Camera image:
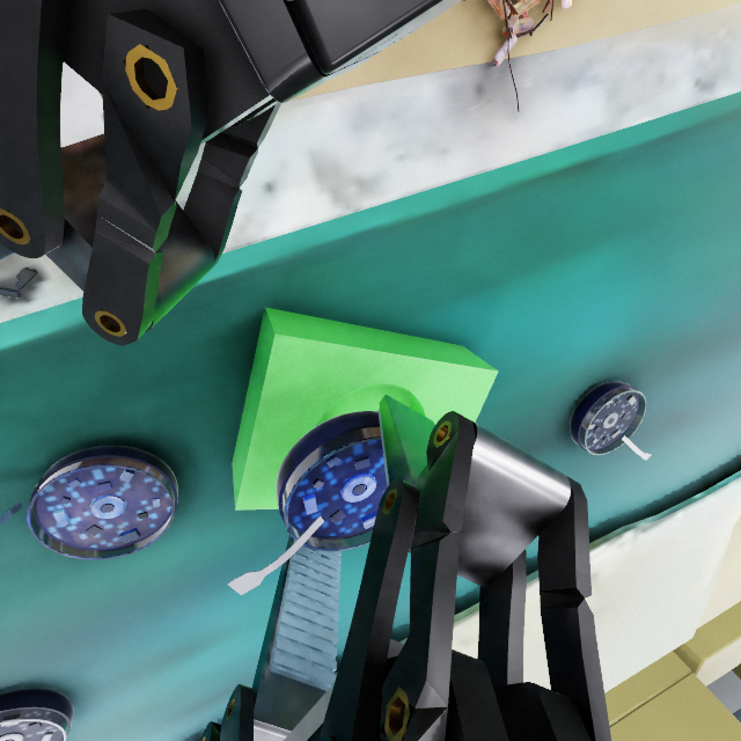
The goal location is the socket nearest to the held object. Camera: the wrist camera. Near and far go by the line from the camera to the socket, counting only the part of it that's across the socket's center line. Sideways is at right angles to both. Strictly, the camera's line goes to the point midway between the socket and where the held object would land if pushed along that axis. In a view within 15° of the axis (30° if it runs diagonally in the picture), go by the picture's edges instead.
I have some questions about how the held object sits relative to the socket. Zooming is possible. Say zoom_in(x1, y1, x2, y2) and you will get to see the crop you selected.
zoom_in(90, 230, 420, 560)
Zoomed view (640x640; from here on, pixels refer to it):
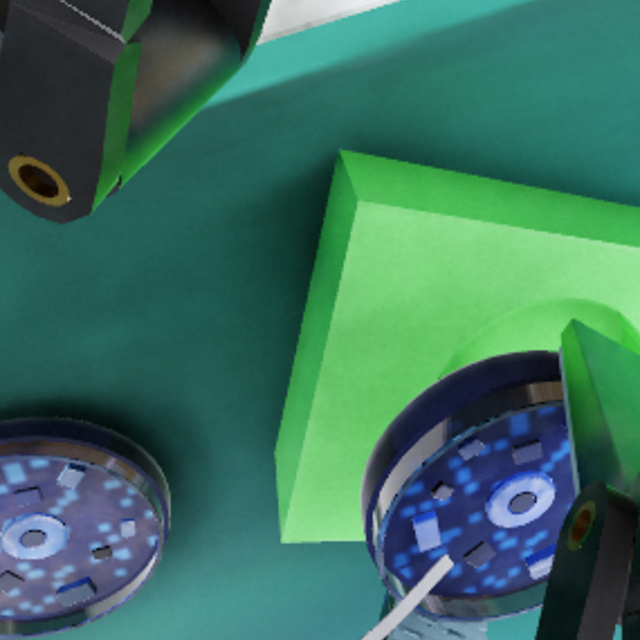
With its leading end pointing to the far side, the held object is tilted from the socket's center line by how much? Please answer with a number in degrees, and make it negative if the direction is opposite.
-5
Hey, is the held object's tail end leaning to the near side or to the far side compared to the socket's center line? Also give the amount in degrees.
far side, 5°
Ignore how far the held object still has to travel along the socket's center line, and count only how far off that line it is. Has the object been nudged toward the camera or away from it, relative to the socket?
Toward it
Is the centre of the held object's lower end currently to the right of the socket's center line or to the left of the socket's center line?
left
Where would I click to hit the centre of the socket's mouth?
(544, 402)
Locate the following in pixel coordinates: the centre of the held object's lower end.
(499, 452)
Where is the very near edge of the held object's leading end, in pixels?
(449, 367)
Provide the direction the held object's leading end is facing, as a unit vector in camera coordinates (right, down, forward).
[-0.35, -0.51, 0.79]
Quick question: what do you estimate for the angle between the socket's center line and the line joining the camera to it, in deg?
42°
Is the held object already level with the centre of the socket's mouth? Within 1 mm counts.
no
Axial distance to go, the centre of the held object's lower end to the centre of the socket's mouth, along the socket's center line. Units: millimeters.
33.0 mm
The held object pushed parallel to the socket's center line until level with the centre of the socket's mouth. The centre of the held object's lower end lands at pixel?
(463, 373)
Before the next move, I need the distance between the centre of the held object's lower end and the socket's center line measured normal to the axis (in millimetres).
27.6 mm
